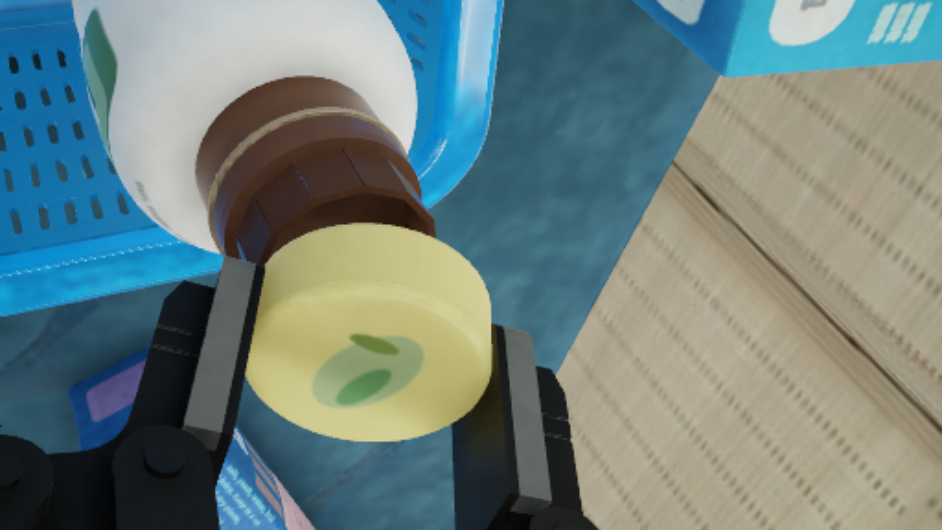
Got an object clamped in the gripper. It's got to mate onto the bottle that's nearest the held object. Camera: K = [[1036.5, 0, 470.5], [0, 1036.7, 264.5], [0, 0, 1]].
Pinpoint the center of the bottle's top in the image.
(349, 265)
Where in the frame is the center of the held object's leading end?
(373, 304)
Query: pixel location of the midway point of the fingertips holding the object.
(363, 353)
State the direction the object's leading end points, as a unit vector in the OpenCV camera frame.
[0.00, -0.71, 0.70]
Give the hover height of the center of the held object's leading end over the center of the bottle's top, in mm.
10.9 mm
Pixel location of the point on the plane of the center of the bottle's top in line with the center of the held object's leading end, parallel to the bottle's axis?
(351, 265)
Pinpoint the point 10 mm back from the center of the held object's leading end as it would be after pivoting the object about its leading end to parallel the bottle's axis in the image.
(394, 343)
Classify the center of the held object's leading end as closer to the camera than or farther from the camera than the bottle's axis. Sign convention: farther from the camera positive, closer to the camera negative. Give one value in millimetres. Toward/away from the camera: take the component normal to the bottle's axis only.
0.2
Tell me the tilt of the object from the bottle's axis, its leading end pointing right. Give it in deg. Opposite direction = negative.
24
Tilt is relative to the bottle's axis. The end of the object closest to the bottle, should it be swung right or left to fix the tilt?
It should be swung left.
